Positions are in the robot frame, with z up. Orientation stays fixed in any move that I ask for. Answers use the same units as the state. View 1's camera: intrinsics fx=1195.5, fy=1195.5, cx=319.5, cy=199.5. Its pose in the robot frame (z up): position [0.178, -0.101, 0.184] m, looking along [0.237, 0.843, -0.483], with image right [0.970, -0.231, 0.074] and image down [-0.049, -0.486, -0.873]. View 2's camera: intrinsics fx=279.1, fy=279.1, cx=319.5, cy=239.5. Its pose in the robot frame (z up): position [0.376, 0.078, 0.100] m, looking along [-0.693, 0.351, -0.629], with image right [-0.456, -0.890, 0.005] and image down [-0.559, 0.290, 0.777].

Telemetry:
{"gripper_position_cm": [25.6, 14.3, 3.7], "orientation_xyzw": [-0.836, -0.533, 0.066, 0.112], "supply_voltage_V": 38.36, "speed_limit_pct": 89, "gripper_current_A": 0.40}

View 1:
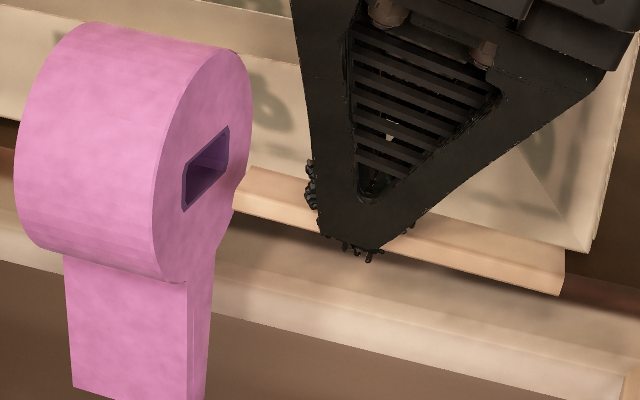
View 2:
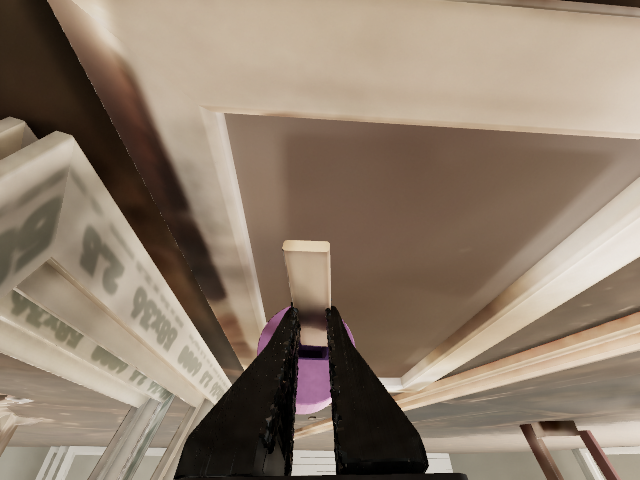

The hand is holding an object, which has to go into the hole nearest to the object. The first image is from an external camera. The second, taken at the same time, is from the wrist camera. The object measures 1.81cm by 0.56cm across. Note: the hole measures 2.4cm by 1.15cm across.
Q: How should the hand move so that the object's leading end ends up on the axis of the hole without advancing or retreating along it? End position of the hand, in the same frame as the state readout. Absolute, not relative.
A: [25.8, 14.7, 3.7]
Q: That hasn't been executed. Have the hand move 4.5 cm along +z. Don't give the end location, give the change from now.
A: [0.0, 0.0, 4.5]
